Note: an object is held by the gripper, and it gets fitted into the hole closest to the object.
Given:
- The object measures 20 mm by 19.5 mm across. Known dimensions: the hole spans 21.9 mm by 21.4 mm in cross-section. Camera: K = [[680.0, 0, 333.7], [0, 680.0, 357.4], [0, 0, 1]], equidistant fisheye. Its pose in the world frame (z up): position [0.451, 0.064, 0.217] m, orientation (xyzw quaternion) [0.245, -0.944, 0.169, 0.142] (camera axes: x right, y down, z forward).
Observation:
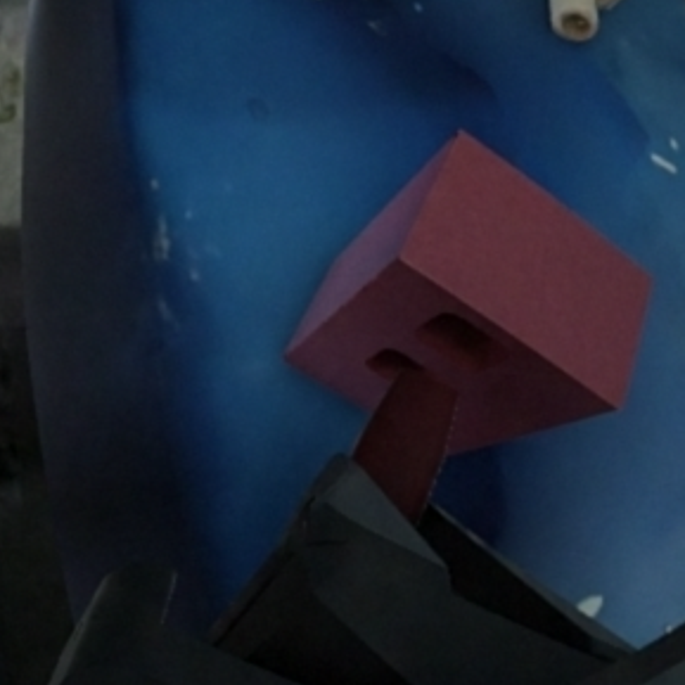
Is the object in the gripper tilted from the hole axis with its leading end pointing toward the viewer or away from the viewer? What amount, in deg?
Toward, 0.7 degrees

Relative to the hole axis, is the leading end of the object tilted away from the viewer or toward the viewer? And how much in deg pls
Toward, 0.7 degrees

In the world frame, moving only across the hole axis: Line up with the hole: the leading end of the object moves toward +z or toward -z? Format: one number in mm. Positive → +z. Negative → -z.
2.9

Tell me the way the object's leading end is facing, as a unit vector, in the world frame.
[0.01, -1.00, 0.01]

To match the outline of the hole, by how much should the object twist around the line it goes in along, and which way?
Clockwise, 14.5°.

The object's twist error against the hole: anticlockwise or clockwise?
The twist error is anticlockwise.

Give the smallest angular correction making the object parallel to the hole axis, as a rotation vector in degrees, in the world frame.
[0, 0, -1]

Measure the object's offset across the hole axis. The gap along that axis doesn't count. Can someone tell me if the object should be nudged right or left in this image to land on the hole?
It should be nudged right.

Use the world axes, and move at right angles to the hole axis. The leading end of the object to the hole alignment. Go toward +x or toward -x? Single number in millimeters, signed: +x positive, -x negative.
-3.4

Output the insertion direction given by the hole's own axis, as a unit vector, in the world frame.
[0.00, -1.00, 0.00]
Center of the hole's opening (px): (461, 344)
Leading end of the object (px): (424, 389)
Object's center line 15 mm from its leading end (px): (402, 442)
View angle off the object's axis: 67.0 degrees
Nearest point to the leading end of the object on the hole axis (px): (441, 393)
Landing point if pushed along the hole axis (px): (445, 340)
